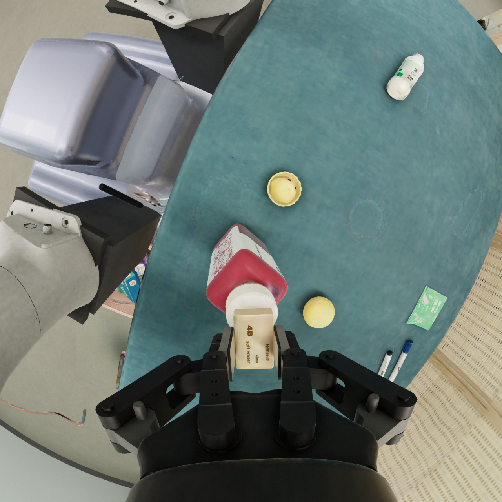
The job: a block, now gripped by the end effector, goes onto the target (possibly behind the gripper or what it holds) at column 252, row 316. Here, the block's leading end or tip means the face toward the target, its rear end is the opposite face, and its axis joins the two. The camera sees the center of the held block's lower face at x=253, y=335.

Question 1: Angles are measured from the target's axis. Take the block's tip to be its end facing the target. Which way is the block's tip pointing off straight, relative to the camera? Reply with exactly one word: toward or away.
away
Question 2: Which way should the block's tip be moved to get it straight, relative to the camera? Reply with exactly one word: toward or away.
toward
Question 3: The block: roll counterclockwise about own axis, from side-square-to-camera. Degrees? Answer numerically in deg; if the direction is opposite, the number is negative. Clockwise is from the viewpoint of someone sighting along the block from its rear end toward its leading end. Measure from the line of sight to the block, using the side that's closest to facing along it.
1
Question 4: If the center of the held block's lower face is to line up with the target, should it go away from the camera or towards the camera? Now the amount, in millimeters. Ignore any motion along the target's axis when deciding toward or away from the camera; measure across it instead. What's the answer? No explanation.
10 mm towards
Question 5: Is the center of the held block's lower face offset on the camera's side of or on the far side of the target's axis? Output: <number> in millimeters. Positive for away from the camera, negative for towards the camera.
10
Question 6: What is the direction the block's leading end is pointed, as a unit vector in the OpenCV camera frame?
[0.00, -0.12, 0.99]
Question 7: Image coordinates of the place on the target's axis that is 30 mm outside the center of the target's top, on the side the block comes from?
x=257, y=340
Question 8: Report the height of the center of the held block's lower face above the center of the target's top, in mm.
11
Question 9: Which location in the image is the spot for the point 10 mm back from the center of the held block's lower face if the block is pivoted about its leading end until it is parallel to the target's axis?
x=255, y=344
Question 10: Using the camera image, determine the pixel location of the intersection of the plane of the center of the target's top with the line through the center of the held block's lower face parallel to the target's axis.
x=252, y=327
